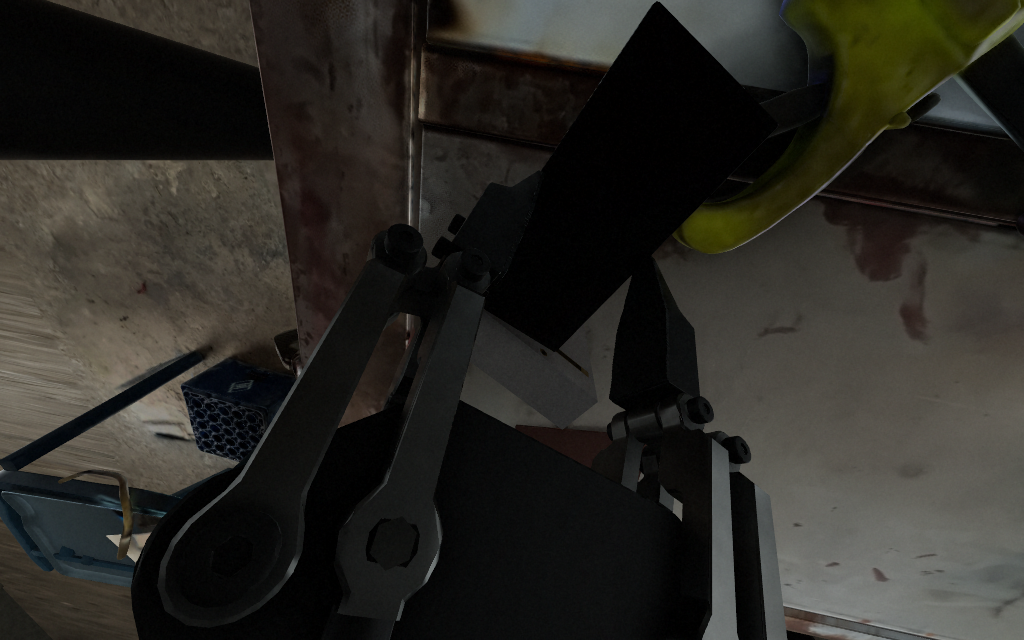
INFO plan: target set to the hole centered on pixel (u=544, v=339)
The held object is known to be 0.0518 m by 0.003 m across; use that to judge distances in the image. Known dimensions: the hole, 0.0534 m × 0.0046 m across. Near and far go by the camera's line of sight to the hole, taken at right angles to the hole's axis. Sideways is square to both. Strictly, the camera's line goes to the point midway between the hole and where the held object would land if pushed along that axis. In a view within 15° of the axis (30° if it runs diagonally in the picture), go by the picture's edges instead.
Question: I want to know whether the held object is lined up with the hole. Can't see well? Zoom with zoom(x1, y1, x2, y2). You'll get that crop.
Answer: zoom(260, 0, 760, 500)
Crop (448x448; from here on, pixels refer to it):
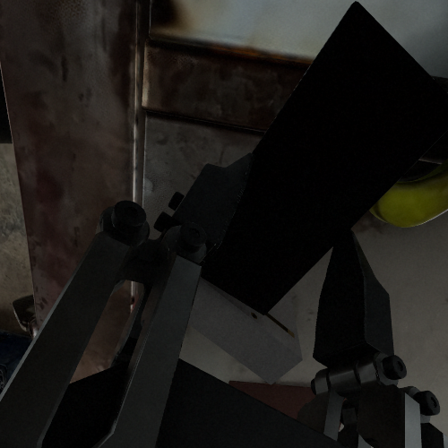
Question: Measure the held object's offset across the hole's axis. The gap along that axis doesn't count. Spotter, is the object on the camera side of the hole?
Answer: Yes
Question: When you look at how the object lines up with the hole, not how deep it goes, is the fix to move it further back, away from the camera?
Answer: Yes
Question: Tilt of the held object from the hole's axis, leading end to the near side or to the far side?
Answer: far side
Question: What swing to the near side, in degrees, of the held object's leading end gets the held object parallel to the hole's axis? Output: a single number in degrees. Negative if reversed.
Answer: 6.3
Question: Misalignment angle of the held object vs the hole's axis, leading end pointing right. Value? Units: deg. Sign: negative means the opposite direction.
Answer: 2.8
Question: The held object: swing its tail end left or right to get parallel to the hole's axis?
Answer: right
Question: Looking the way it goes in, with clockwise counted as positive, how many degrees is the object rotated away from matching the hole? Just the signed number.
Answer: -5.7
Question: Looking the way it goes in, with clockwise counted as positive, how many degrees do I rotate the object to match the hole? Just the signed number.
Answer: +5.7
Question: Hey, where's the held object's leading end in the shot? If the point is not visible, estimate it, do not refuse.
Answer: [223, 289]
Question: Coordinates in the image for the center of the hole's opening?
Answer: [254, 304]
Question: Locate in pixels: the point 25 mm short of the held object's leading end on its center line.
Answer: [253, 253]
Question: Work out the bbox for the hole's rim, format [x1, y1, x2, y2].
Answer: [219, 275, 288, 332]
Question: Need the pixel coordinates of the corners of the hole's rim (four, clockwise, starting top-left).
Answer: [220, 275], [287, 328], [288, 332], [219, 278]
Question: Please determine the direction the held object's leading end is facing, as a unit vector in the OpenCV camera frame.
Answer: [-0.55, 0.67, 0.49]
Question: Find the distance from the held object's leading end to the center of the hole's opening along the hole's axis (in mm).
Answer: 5.3 mm
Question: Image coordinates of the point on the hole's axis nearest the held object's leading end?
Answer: [260, 298]
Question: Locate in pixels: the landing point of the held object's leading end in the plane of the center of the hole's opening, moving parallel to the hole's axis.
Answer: [216, 296]
